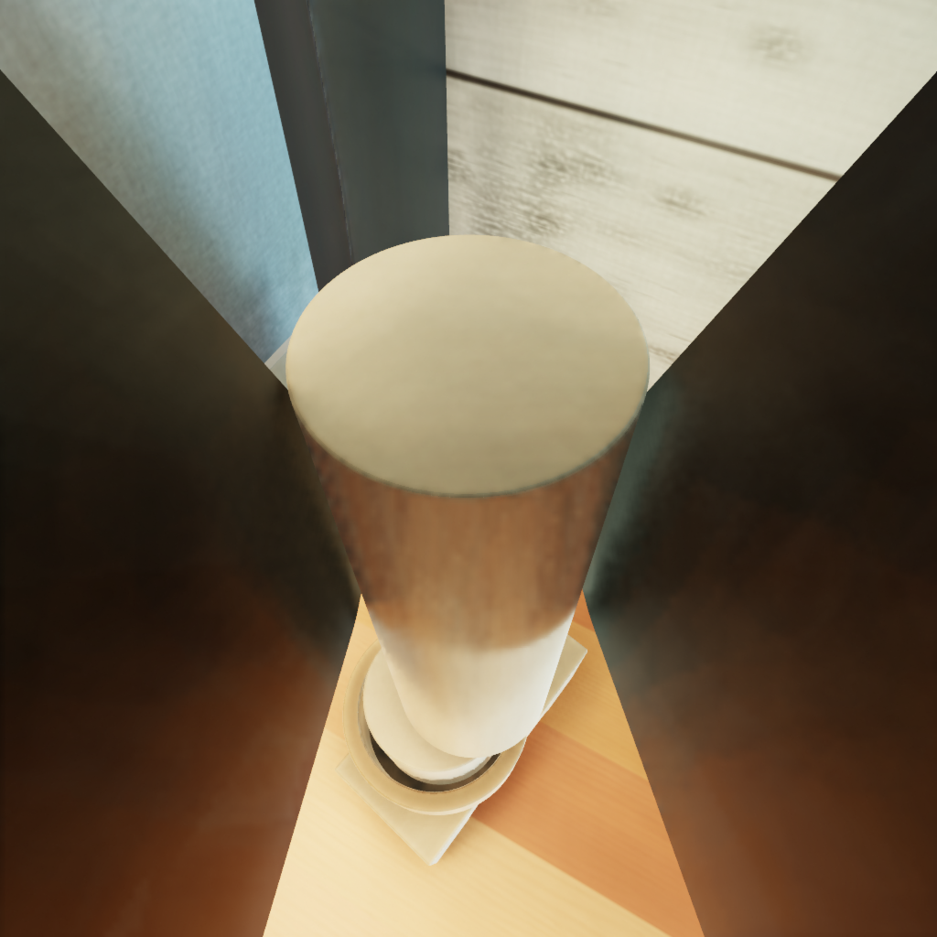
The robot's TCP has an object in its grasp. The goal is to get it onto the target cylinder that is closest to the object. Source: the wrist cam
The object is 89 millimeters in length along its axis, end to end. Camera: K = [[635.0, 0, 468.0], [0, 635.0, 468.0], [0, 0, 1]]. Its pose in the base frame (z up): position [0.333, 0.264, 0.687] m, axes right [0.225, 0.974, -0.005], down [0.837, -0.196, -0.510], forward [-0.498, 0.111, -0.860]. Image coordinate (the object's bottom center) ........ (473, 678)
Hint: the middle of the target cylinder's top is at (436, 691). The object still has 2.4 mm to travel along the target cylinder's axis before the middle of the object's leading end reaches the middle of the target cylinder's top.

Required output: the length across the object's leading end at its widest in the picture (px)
150 px

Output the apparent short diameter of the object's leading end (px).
147 px

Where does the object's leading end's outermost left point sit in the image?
(399, 678)

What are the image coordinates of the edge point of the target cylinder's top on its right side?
(510, 691)

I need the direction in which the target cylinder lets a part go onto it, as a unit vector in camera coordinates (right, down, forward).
[0.01, 0.51, 0.86]

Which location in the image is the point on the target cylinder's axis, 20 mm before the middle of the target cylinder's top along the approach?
(430, 666)

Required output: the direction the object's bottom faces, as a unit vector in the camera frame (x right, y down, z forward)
[0.01, 0.57, 0.82]

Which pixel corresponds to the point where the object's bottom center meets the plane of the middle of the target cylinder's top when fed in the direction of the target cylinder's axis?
(473, 681)

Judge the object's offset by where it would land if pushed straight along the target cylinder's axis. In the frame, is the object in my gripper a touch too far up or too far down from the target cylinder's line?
up

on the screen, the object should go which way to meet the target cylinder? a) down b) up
a

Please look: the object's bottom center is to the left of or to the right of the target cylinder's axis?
right

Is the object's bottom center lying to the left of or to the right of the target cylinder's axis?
right

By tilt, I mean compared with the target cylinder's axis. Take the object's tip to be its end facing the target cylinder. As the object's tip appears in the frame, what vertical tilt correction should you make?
Tip tilted up

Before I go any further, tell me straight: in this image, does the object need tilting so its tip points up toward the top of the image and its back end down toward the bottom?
Yes

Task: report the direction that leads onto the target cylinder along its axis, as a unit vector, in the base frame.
[0.00, 0.00, -1.00]

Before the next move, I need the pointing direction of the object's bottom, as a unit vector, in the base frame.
[0.07, -0.01, -1.00]

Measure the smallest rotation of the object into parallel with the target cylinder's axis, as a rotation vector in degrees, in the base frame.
[1, 4, 0]

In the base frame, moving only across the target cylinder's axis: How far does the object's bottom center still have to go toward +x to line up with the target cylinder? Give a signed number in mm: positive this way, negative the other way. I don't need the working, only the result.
0.2
